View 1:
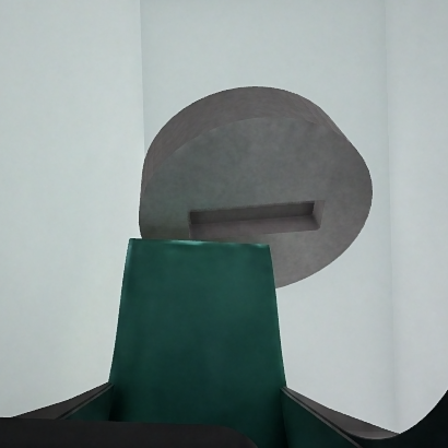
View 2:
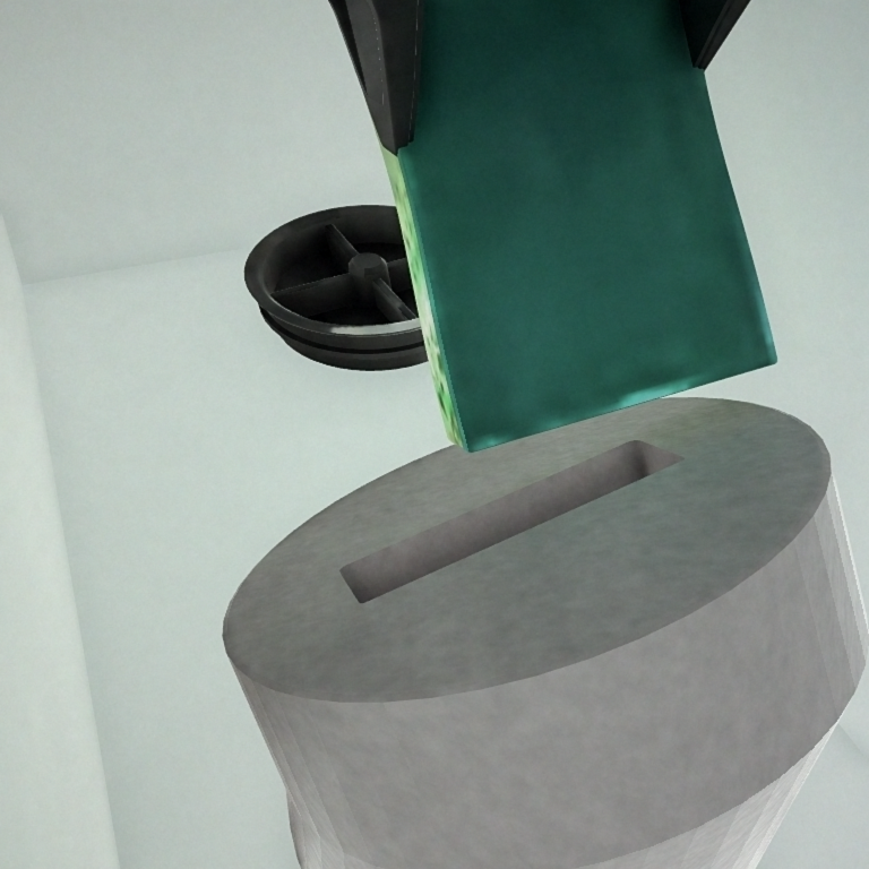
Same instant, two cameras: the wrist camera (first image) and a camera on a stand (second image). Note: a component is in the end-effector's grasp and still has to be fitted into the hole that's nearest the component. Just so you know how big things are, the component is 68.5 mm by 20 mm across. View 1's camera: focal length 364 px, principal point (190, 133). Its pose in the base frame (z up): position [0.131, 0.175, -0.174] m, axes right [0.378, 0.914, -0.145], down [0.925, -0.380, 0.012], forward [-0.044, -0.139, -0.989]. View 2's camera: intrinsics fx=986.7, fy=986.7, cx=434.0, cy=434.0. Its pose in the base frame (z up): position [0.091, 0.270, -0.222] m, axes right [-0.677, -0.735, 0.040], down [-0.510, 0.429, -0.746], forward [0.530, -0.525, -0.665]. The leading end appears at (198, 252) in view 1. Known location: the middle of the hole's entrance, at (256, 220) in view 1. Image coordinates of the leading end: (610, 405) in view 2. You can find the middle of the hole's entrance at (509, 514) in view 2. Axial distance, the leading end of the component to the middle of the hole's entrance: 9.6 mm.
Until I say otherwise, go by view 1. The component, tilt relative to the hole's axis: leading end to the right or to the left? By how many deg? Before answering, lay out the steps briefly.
Leading end at (198, 252)
50 mm back along its center line: (196, 362)
If it were straight, that would be at (209, 354)
The difference has a component of 14.9 px to the left
At about 2.55 px/mm, that's 14.9 / 2.55 = 5.8 mm
Its back end leans asin(5.8 / 50) = 7° that way, so its leading end points to the right
Answer: right, 7°
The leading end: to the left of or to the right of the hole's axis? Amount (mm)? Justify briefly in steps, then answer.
Leading end at (198, 252), hole at (256, 220)
Gap along the axis ≈ 9.6 mm
Pushed straight in, it lands at (196, 237)
Its miss has a component of 61.5 px to the left
Scale that way ≈ 1.92 px/mm
Offset = 61.5 / 1.92 = 32.0 mm
Answer: left, 32.0 mm
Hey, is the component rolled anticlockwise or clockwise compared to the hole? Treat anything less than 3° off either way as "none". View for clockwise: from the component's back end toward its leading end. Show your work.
Across its leading end, its midline runs from (130, 249) to (266, 255)
Matched to the hole, that would run from (131, 252) to (267, 252)
So it's rolled about 4° clockwise
Answer: clockwise
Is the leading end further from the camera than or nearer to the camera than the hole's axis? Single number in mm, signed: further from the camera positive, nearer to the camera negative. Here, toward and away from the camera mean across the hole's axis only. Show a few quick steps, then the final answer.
View 1: leading end at (198, 252), hole at (256, 220)
View 2: leading end at (610, 405), hole at (509, 514)
Let g be the gap along the axis, d the offset away from view 1's camera, and s the offset to the right in view 1
s ≈ -32.0 mm
In view 1 it looks 7.4 mm out along the axis: 0.72 g + 0.69 d + 0.08 s = 7.4
In view 2 it looks 15.1 mm out along the axis: 0.93 g + 0.33 d - 0.15 s = 15.1
Solving: g = 9.5 mm, d = 4.6 mm
Answer: +4.6
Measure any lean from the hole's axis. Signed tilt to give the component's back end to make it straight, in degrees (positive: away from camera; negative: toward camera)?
-6°
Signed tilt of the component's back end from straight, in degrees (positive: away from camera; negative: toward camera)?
+6°
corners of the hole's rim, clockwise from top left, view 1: (187, 210), (325, 199), (319, 229), (189, 240)
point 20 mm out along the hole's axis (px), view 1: (265, 250)
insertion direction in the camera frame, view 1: [-0.06, -0.51, 0.86]
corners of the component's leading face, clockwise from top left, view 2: (448, 446), (733, 362), (780, 363), (468, 455)
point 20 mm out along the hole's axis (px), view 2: (479, 422)
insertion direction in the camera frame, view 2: [0.32, 0.91, 0.27]
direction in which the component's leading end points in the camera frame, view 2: [0.26, 0.96, 0.13]
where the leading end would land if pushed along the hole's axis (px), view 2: (622, 446)
